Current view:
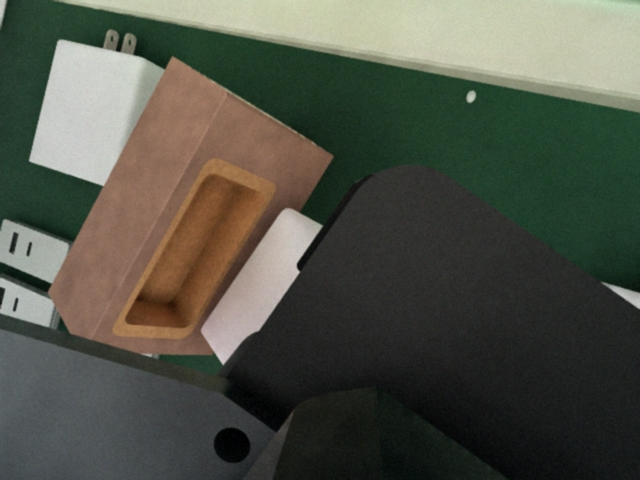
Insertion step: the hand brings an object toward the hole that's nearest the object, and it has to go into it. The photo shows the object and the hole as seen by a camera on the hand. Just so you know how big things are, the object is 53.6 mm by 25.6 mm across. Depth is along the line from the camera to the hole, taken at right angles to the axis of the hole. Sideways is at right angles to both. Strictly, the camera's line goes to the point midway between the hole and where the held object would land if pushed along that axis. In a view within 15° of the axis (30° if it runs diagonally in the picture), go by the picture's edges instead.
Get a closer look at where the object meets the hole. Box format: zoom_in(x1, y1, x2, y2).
zoom_in(10, 90, 370, 450)
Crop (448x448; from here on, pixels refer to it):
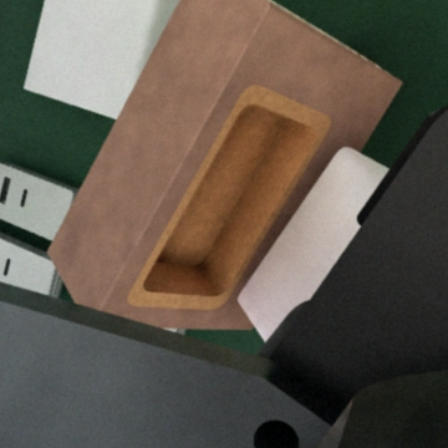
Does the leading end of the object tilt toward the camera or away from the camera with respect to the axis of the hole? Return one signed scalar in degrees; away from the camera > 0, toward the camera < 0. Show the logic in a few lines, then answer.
If it were straight, the object would be seen about 53° from end-on
It's seen about 48° from end-on
Its rear end leans 53 - 48 = 5° toward the camera, so its leading end points away from the camera
So: 5
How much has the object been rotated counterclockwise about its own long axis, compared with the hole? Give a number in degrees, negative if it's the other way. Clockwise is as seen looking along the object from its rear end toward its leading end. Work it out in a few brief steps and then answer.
Across its leading end, its midline runs from [266, 309] to [371, 159]
Matched to the hole, that would run from [271, 309] to [367, 157]
So it's rolled about 4° clockwise
So: -4
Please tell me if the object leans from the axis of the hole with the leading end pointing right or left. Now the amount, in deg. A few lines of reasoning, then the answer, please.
Leading end at [318, 235]
10 mm back along its center line: [336, 255]
If it were straight, that would be at [338, 255]
The difference has a component of 1.8 px left
At about 3.66 px/mm, that's 1.8 / 3.66 = 0.5 mm
Its rear end leans asin(0.5 / 10) = 3° that way, so its leading end points right
So: right, 3 degrees
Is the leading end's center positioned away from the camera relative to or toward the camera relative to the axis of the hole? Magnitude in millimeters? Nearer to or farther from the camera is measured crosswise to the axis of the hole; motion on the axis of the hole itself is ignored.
away, 26.2 mm
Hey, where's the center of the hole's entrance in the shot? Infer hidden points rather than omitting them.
[233, 208]
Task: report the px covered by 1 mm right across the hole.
4.0
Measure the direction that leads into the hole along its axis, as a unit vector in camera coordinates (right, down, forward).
[-0.63, -0.51, 0.58]
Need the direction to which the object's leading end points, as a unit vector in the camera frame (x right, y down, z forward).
[-0.57, -0.51, 0.65]
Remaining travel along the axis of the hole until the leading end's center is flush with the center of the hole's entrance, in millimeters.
5.2 mm
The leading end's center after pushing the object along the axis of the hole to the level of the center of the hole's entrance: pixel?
[308, 225]
